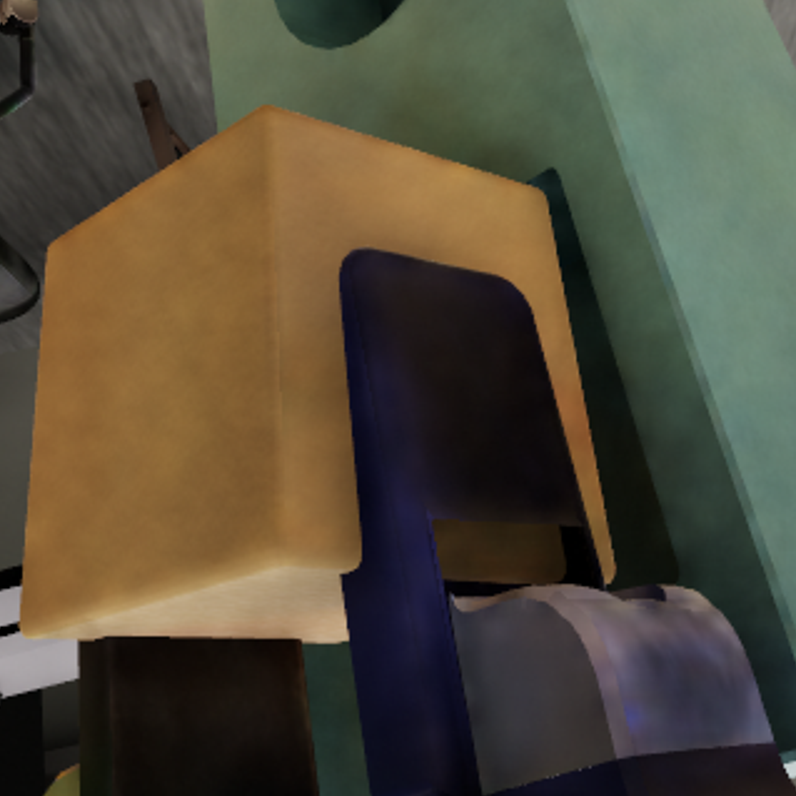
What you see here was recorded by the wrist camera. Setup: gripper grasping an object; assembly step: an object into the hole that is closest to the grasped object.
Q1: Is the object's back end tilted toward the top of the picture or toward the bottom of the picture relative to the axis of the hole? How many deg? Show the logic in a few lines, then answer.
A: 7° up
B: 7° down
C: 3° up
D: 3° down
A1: Leading end at (443, 416)
30 mm back along its center line: (202, 378)
If it were straight, that would be at (198, 395)
The difference has a component of 16.6 px toward the top of the picture
At about 12.23 px/mm, that's 16.6 / 12.23 = 1.4 mm
Its back end leans asin(1.4 / 30) = 3° that way, so its leading end points toward the bottom of the picture
Answer: C
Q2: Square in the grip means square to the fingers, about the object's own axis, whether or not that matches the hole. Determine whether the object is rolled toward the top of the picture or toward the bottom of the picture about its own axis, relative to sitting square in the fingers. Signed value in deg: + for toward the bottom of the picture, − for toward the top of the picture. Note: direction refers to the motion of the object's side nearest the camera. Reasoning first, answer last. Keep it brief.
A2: Across its leading end, its midline runs from (422, 247) to (467, 616)
Square in the fingers, that would run from (412, 253) to (481, 612)
So it's rolled about 6° toward the bottom of the picture
Answer: 6
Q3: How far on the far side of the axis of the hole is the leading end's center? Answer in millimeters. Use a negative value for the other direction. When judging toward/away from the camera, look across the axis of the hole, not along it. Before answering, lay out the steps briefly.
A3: Leading end at (443, 416), hole at (465, 425)
Gap along the axis ≈ 3.0 mm
Pushed straight in, it lands at (464, 418)
Its miss has a component of 1.4 px further from the camera
Scale that way ≈ 6.86 px/mm
Offset = 1.4 / 6.86 = 0.2 mm
Answer: 0.2
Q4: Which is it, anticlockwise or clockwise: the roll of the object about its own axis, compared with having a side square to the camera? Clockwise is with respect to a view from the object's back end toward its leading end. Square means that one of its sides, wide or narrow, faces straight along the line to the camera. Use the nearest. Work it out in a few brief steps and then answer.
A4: Across its leading end, its midline runs from (422, 247) to (467, 616)
Square to the camera, that would run from (459, 239) to (424, 614)
So it's rolled about 19° anticlockwise
Answer: Anticlockwise
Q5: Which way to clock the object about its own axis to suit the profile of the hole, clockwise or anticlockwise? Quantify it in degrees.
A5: 5° anticlockwise
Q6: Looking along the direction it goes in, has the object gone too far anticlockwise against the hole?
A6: No
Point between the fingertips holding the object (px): (288, 350)
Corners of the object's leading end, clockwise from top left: (315, 299), (549, 187), (626, 583), (337, 644)
